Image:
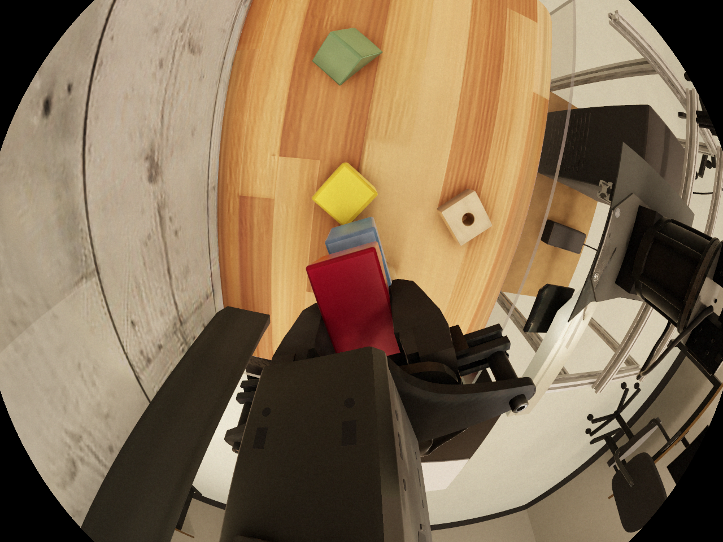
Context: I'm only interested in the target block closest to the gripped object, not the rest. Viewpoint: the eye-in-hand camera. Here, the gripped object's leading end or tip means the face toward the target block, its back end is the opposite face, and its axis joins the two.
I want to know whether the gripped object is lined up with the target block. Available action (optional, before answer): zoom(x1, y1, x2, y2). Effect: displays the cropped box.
zoom(270, 180, 460, 370)
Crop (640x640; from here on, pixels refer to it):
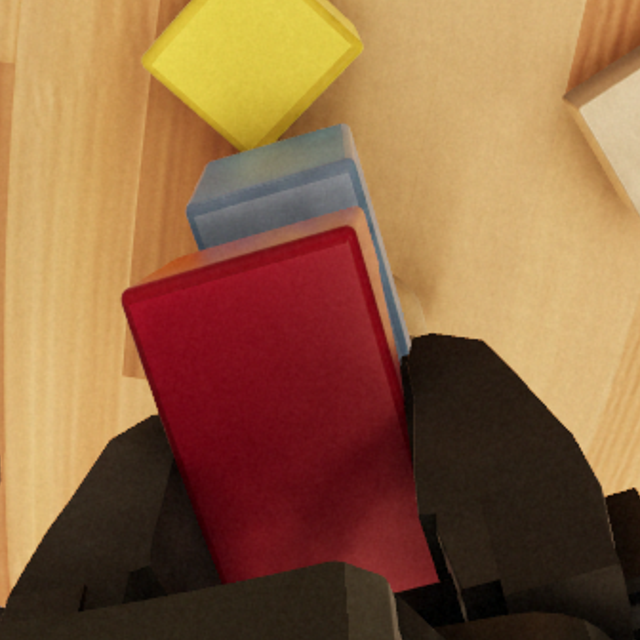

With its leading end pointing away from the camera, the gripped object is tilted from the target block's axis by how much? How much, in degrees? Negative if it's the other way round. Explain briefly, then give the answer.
If it were straight, the gripped object would be seen about 32° from end-on
It's seen about 20° from end-on
Its back end leans 32 - 20 = 12° towards the camera, so its leading end points away from the camera
=> 12

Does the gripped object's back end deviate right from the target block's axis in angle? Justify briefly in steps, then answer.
Leading end at [324, 420]
20 mm back along its center line: [313, 470]
If it were straight, that would be at [324, 498]
The difference has a component of 11.3 px left
At about 7.57 px/mm, that's 11.3 / 7.57 = 1.5 mm
Its back end leans asin(1.5 / 20) = 4° that way, so its leading end points right
=> No

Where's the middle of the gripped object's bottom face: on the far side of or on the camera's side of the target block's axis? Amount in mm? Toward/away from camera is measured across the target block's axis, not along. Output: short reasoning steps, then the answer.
Leading end at [324, 420], target block at [322, 354]
Gap along the axis ≈ 12.4 mm
Pushed straight on, it lands at [323, 381]
Its miss has a component of 26.8 px away from the camera
Scale that way ≈ 5.39 px/mm
Offset = 26.8 / 5.39 = 5.0 mm
=> 5.0 mm to the far side
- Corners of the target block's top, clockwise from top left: [180, 209], [355, 158], [444, 478], [295, 514]
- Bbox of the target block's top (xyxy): [180, 158, 444, 514]
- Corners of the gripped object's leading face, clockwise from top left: [174, 257], [361, 203], [462, 566], [290, 604]
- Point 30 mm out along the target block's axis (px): [323, 457]
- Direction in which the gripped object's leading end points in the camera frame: [0.09, -0.21, 0.97]
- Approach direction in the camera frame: [0.01, -0.41, 0.91]
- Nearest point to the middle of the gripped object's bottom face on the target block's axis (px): [322, 392]
